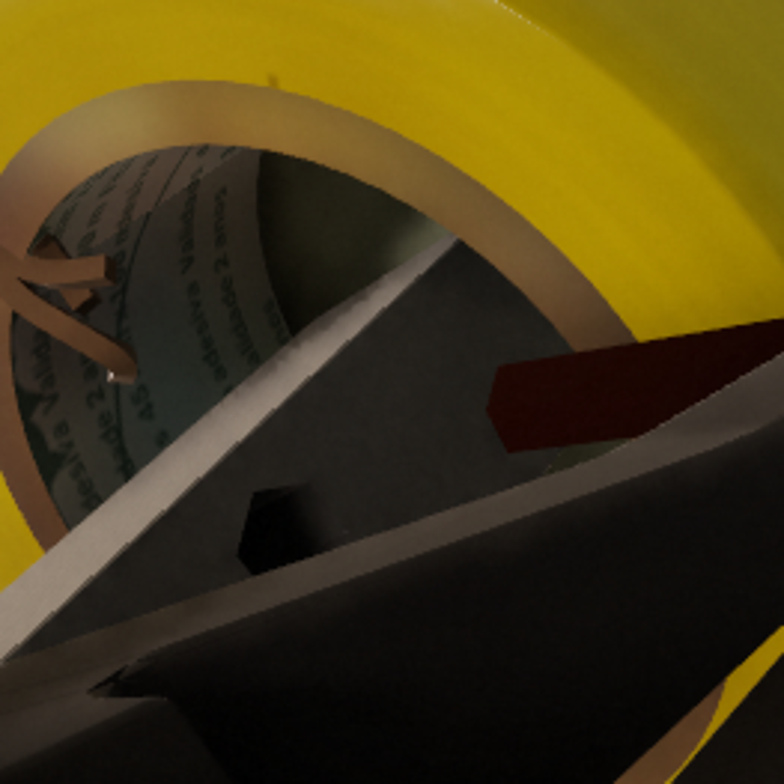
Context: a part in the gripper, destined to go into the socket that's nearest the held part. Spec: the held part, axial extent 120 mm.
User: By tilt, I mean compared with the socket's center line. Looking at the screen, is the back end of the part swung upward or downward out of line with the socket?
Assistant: downward

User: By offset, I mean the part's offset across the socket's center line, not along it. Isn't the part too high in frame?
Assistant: Yes

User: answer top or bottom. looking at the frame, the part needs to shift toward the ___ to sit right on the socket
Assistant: bottom

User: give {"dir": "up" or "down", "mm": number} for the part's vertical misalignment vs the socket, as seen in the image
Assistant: {"dir": "up", "mm": 2}

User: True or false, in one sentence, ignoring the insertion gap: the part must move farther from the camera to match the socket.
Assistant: True, it must move farther from the camera.

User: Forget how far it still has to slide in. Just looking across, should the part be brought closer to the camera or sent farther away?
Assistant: farther away
